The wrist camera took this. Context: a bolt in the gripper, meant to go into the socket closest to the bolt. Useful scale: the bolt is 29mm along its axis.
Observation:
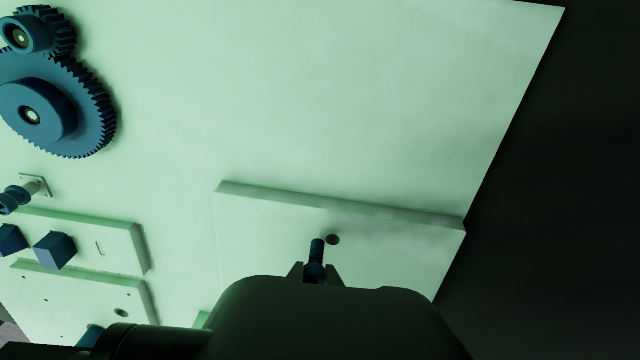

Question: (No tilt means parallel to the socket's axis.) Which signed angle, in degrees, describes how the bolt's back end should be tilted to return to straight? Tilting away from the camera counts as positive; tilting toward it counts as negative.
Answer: -3°
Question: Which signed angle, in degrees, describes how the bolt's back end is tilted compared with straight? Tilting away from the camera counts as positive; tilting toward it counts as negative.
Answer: +3°
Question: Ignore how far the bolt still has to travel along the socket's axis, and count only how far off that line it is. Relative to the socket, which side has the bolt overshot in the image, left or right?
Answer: Left
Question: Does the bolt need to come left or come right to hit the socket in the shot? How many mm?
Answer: Right, 9 mm
